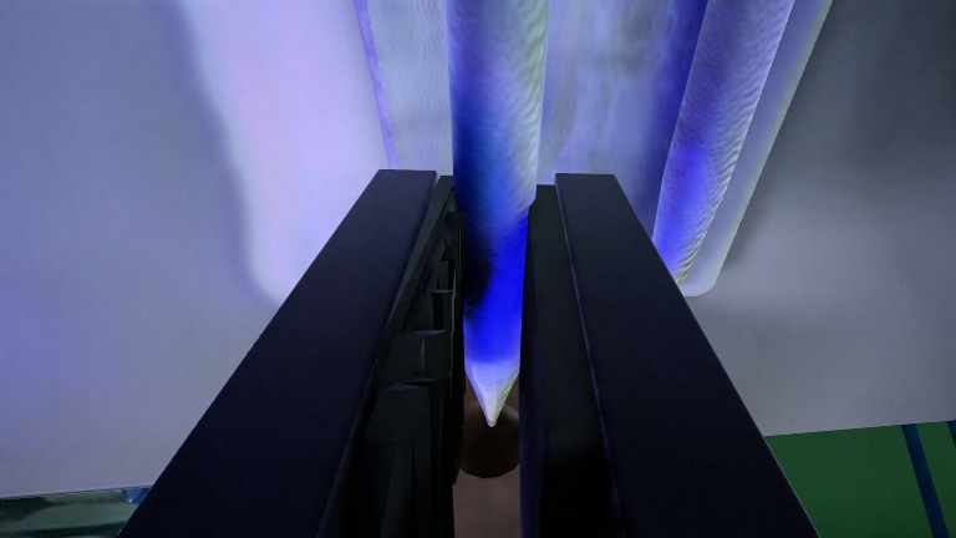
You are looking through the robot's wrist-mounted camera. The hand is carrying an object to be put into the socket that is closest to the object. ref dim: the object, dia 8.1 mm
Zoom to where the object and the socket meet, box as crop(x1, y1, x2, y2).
crop(380, 330, 580, 530)
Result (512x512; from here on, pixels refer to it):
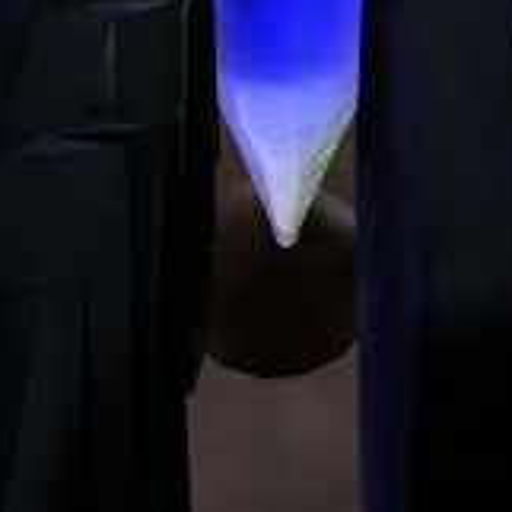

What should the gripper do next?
It's lined up and straight, so guide it straight in.

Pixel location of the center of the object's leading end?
(286, 237)

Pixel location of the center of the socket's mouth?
(274, 275)

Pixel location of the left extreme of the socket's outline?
(166, 278)

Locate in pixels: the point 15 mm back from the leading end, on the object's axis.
(287, 119)

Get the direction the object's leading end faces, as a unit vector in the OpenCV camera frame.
[0.01, 0.60, 0.80]

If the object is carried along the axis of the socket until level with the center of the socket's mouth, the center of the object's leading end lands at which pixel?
(286, 249)
